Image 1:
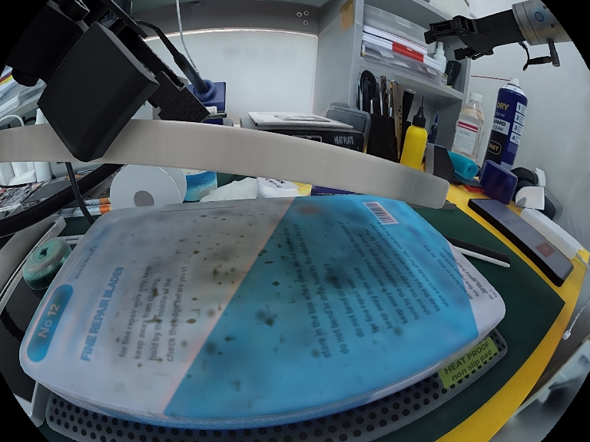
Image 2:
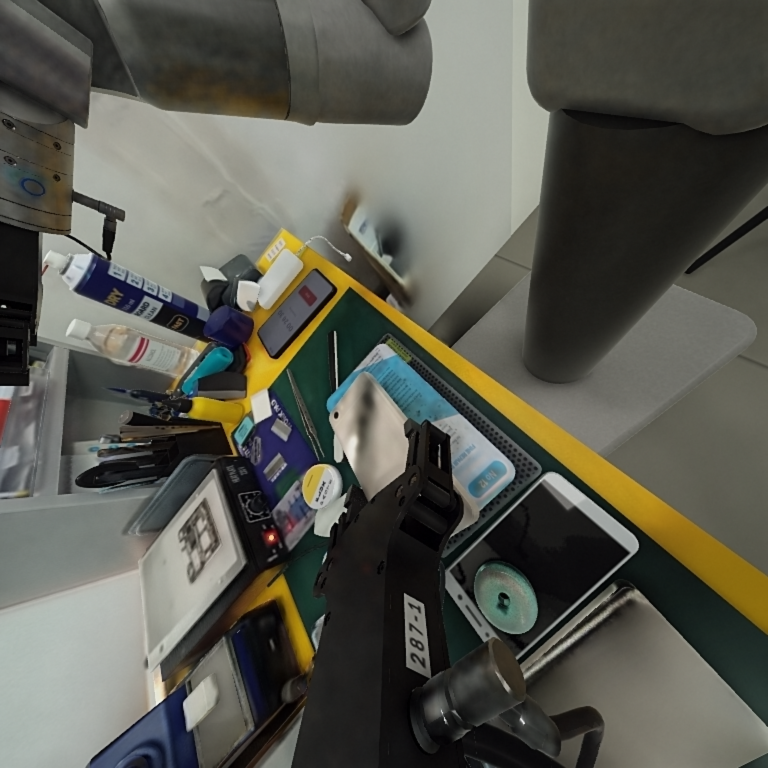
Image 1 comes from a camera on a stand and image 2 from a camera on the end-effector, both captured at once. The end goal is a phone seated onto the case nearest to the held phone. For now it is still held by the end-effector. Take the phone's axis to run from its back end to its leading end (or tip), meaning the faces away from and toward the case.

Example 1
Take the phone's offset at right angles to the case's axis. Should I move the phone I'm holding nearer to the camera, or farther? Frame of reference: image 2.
I should move it farther.

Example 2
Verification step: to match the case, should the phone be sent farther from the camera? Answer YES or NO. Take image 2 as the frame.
YES

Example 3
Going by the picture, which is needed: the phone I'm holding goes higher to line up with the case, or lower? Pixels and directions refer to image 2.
higher

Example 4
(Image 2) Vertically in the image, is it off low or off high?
Low

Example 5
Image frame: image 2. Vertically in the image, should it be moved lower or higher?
Higher

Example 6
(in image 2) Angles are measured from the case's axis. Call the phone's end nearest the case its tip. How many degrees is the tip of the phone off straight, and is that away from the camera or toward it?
14°, toward the camera

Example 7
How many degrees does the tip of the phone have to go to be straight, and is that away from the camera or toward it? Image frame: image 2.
14°, away from the camera

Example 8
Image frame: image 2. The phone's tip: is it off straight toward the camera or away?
Toward, by 14°.
